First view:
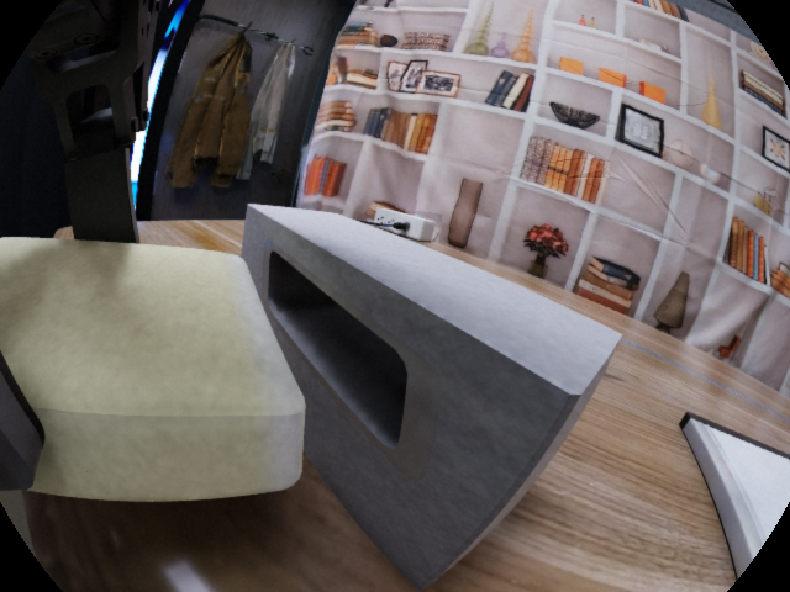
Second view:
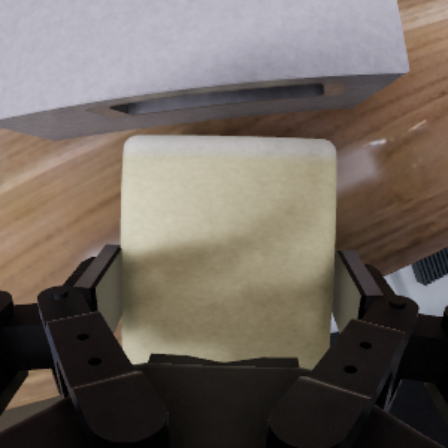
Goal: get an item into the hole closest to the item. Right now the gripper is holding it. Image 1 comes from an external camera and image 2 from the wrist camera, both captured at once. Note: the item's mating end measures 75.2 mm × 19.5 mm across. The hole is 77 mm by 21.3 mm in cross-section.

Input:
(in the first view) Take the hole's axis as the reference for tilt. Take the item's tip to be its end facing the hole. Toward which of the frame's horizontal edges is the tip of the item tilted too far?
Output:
Toward the bottom edge

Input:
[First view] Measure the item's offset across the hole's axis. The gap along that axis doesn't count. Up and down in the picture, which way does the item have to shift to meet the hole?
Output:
Up

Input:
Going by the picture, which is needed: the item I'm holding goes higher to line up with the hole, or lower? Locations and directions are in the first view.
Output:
higher

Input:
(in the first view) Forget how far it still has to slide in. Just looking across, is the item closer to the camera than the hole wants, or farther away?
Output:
closer

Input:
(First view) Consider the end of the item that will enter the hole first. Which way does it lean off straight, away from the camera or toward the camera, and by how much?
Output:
Toward the camera, 4.3°
